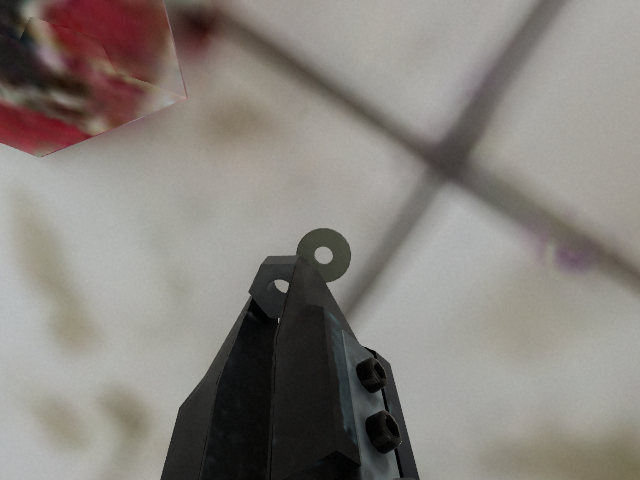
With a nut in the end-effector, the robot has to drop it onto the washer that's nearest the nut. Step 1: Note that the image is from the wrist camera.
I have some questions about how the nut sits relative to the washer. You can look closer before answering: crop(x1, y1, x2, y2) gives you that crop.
crop(180, 170, 390, 380)
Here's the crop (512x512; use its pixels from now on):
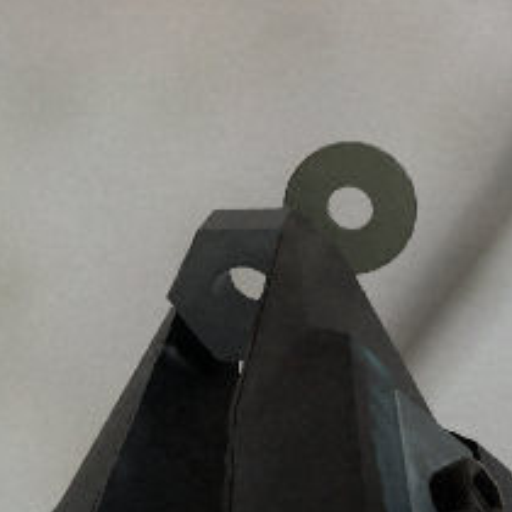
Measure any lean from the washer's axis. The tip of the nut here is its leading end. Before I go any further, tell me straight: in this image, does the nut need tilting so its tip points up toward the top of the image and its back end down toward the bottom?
No
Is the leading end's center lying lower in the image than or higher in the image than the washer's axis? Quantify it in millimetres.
lower, 5.1 mm
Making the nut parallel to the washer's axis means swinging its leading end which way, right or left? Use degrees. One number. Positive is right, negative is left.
-2
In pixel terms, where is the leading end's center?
[261, 269]
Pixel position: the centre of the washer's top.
[349, 209]
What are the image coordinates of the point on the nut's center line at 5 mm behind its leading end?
[250, 288]
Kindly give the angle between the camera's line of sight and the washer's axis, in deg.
13 degrees
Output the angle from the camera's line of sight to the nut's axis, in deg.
27 degrees
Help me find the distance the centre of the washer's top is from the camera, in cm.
11.8 cm
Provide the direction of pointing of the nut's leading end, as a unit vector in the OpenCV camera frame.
[0.16, -0.30, 0.94]
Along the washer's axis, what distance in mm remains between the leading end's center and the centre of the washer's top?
Can't tell exactly from nearly end-on: probably 0 to 12 mm. A side view would settle it.
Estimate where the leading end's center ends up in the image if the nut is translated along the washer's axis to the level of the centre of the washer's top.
[277, 250]
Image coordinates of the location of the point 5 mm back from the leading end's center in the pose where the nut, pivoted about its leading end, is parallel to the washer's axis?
[252, 281]
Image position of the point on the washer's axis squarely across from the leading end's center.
[339, 226]
